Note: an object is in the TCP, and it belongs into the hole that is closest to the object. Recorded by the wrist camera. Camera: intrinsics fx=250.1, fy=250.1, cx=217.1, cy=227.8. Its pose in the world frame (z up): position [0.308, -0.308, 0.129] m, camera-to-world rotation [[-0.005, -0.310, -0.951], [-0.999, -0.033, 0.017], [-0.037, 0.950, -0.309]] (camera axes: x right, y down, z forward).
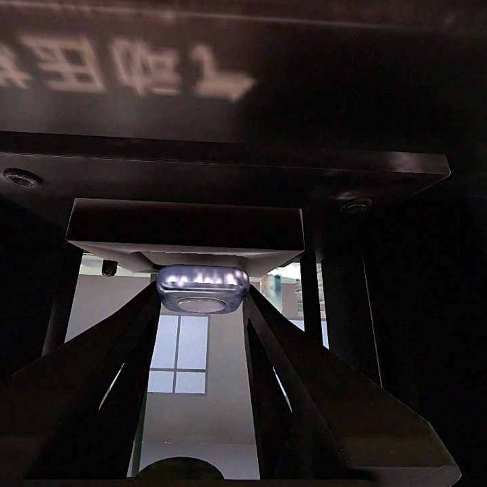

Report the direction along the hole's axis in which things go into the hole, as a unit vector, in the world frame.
[0.00, 0.00, -1.00]
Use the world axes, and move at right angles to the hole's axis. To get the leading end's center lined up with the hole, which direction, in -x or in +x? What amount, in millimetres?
Can't tell exactly from this view: somewhere between 1.0 mm -x and 10.0 mm +x. I'd look again from closer, or from another side.
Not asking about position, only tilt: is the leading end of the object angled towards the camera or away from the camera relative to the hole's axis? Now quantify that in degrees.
13.6 deg away
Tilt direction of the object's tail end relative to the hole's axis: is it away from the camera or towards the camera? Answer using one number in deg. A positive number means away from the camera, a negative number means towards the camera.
-13.6
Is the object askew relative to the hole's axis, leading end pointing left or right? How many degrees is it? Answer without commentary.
0.1 deg right
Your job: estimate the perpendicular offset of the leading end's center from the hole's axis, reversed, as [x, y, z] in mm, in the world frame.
[3.4, 5.0, 0.0]
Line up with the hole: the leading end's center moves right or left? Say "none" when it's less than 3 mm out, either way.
left
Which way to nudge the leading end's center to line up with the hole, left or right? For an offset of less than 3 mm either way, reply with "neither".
left
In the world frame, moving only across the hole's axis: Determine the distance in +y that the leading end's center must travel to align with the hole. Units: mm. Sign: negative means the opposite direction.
5.0
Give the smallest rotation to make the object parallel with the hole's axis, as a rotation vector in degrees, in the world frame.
[-1, -14, 0]
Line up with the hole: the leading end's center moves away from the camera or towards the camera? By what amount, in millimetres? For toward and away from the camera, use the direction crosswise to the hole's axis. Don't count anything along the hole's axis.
Can't tell exactly from this view: probably between 5.0 mm towards and 8.0 mm away. A closer look or another angle would help.
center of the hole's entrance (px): (192, 264)
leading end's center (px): (202, 282)
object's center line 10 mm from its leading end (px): (201, 303)
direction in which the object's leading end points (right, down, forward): [0.02, -0.85, 0.52]
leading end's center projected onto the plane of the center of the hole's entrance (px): (203, 266)
